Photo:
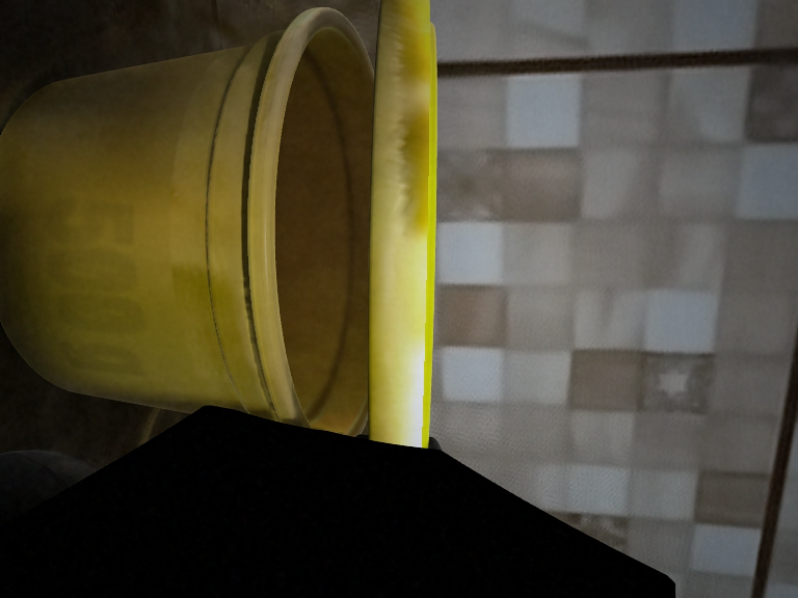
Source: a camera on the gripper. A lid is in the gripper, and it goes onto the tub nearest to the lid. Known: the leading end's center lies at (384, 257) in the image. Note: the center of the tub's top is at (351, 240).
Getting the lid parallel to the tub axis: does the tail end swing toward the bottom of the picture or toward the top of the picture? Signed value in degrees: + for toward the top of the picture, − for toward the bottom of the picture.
1
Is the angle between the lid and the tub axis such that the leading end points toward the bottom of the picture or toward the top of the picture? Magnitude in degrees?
1° up
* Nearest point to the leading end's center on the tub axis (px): (399, 240)
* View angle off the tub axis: 74°
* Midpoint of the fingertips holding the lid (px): (395, 457)
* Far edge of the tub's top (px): (395, 242)
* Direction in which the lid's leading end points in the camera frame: [-1.00, -0.02, 0.02]
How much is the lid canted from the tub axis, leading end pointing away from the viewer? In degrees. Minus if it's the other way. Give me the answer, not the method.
-10
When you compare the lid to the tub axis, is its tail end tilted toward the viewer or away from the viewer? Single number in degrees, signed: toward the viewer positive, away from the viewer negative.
-10
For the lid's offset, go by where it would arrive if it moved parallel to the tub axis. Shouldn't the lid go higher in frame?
Yes
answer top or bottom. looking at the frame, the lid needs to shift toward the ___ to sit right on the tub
top
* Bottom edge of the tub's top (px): (351, 451)
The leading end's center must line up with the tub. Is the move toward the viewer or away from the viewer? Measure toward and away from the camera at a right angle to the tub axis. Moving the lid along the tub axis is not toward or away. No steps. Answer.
Away
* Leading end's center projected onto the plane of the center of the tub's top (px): (330, 256)
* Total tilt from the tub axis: 11°
